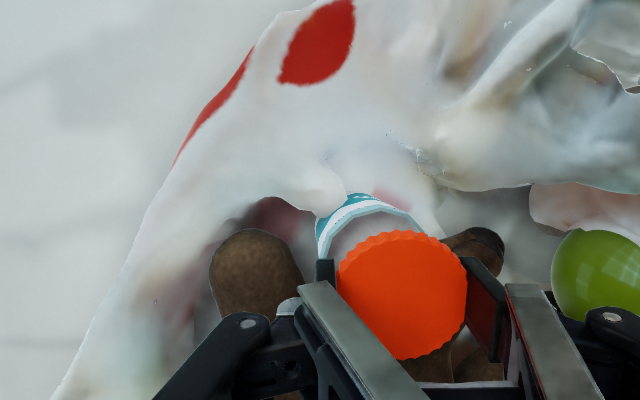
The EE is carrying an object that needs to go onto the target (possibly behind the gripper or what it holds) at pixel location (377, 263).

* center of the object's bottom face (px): [397, 291]
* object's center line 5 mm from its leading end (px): [400, 298]
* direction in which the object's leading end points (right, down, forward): [-0.01, -0.28, 0.96]
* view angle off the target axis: 26.5°
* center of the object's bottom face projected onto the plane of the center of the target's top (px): [390, 281]
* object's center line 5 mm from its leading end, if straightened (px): [401, 297]
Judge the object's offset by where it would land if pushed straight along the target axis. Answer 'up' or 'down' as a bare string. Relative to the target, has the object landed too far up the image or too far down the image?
down
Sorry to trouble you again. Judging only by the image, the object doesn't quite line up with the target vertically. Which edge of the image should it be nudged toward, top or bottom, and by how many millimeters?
Top, 8 mm
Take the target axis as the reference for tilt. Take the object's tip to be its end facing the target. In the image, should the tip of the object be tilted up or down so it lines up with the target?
down
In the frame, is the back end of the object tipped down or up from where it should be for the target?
down
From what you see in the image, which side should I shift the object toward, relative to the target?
The left
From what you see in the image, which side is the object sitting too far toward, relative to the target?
The right
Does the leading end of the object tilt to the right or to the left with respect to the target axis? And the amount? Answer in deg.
7.2° right
